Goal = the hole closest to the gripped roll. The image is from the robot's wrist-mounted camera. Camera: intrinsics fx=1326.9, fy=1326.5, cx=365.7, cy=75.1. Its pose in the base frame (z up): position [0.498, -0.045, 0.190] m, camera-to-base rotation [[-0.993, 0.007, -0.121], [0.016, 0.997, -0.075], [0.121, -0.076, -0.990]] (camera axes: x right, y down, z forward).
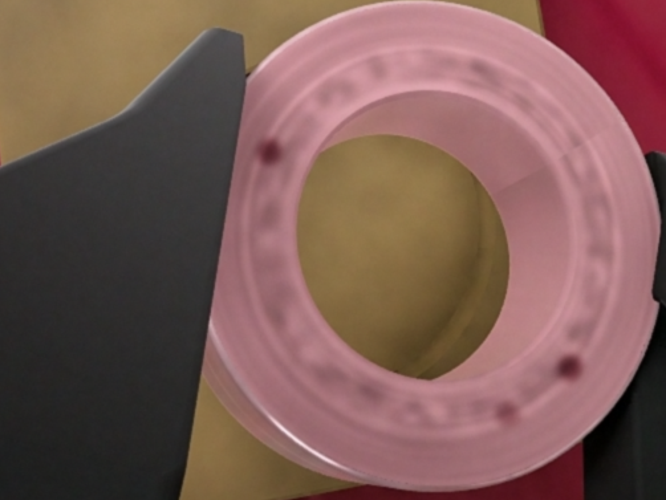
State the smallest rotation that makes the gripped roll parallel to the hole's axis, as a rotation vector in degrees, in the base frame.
[-10, 7, 0]
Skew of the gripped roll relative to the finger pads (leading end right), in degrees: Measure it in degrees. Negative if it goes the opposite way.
0
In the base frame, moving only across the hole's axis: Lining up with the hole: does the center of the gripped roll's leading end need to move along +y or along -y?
-y
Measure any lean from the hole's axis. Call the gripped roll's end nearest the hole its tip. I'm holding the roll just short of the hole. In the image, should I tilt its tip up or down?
Up
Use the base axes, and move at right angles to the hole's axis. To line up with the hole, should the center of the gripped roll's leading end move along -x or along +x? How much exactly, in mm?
3 mm +x
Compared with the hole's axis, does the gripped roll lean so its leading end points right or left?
Left
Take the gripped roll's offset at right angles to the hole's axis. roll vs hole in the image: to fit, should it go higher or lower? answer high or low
high
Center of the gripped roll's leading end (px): (388, 258)
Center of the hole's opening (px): (322, 227)
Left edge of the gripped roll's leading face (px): (170, 256)
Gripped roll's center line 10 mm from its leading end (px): (417, 244)
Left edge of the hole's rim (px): (144, 228)
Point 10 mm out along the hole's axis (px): (330, 230)
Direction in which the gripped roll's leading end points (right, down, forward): [-0.24, 0.25, 0.94]
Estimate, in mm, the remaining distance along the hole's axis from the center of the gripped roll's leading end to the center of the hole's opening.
Hard to tell from nearly end-on: roughly 24 to 41 mm. A side view would settle it.
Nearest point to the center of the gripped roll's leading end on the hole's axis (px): (353, 240)
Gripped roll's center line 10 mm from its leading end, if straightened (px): (404, 264)
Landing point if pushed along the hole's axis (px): (350, 241)
